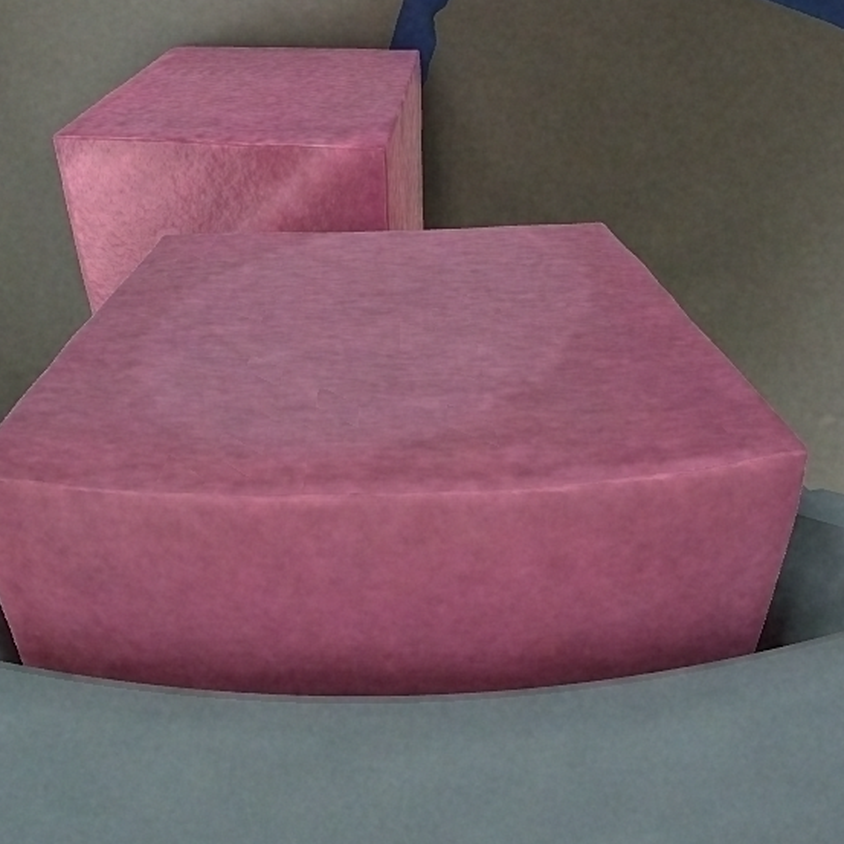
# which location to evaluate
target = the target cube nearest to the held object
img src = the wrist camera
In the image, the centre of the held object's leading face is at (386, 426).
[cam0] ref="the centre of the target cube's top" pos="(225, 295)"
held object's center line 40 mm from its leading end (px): (386, 622)
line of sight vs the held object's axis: 30 degrees
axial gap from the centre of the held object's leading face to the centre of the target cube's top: 29.2 mm
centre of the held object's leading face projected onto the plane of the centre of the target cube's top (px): (410, 312)
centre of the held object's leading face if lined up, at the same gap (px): (167, 398)
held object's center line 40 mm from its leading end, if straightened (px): (333, 667)
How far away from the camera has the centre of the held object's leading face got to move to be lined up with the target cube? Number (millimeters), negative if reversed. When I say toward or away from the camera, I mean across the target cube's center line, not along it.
+11.1
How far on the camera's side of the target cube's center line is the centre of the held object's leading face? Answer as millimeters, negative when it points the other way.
+11.1
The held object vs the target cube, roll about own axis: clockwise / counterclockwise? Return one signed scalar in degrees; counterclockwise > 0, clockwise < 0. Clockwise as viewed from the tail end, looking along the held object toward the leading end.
+1
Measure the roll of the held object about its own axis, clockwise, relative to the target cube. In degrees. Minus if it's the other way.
-1
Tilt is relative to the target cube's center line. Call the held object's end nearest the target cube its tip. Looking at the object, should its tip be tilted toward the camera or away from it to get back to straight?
toward
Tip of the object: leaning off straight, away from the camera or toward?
Away
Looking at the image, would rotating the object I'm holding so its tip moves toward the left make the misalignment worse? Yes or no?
Yes
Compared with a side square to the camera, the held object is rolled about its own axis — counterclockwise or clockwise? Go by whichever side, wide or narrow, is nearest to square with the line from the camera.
counterclockwise
